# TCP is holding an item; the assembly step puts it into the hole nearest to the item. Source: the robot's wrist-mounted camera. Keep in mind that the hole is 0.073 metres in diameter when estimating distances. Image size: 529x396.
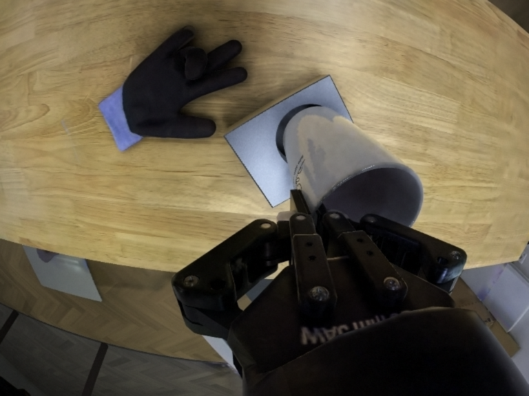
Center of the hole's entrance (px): x=310, y=138

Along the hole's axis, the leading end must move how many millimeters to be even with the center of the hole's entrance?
Hard to tell at this size: probably 0 to 23 mm. A closer look would help.
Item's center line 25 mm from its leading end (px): x=322, y=148
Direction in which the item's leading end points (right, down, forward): [-0.12, -0.60, 0.79]

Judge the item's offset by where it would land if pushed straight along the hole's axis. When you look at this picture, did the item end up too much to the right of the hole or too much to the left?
right

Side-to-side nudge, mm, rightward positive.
-4 mm

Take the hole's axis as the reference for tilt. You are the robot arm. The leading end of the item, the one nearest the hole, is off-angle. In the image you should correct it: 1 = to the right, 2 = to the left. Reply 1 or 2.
1

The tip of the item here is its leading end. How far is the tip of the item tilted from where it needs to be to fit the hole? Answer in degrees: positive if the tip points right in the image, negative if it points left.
-4°
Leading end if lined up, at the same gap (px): x=311, y=139
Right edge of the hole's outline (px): x=343, y=139
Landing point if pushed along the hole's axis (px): x=313, y=135

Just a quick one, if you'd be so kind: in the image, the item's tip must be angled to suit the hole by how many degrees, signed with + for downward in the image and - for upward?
+11°
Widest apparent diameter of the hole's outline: 68 px
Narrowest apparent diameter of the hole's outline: 65 px
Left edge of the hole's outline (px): x=275, y=138
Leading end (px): x=315, y=137
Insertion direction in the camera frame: [-0.04, -0.45, 0.89]
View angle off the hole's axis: 18 deg

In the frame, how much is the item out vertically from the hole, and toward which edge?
3 mm, toward the top edge

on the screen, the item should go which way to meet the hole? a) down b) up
a
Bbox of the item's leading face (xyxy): [283, 106, 345, 165]
